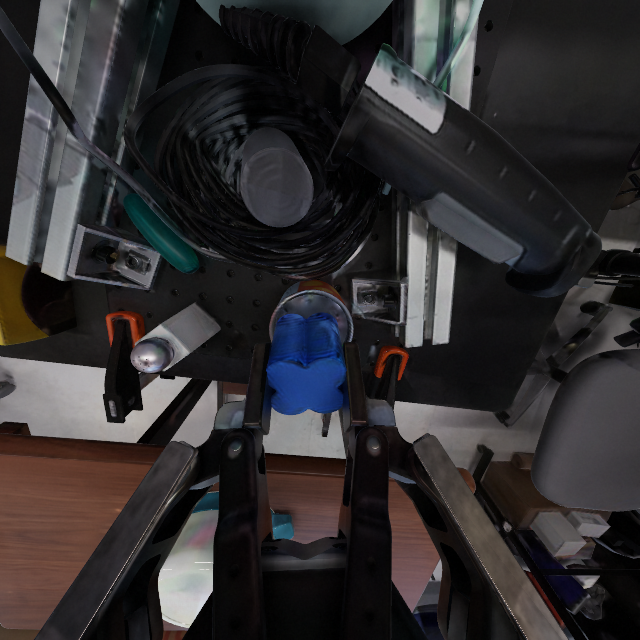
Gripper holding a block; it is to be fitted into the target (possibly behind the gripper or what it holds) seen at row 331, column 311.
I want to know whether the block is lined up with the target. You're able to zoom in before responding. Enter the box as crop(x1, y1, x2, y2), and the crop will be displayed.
crop(210, 200, 430, 420)
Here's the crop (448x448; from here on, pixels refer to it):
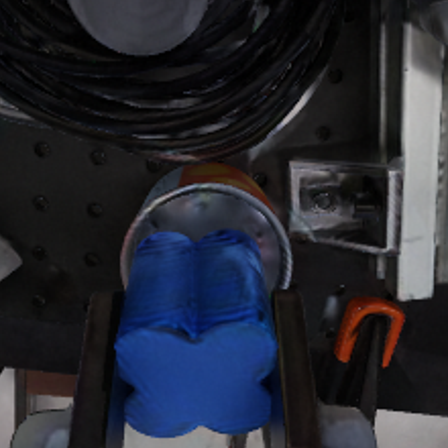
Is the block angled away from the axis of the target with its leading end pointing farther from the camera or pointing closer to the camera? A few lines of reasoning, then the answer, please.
Leading end at (199, 282)
30 mm back along its center line: (198, 354)
If it were straight, that would be at (198, 332)
The difference has a component of 23.3 px farther from the camera
At about 3.6 px/mm, that's 23.3 / 3.6 = 6.5 mm
Its back end leans asin(6.5 / 30) = 13° that way, so its leading end points closer to the camera
Answer: closer
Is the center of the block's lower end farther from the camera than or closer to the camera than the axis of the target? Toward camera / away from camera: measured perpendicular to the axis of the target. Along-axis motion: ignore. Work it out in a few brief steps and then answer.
Leading end at (199, 282), target at (206, 267)
Gap along the axis ≈ 33.7 mm
Pushed straight in, it lands at (199, 245)
Its miss has a component of 22.1 px closer to the camera
Scale that way ≈ 2.51 px/mm
Offset = 22.1 / 2.51 = 8.8 mm
Answer: closer
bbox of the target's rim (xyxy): [130, 193, 282, 334]
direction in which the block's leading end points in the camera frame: [-0.04, -0.52, 0.85]
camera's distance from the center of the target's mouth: 17.5 cm
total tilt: 12°
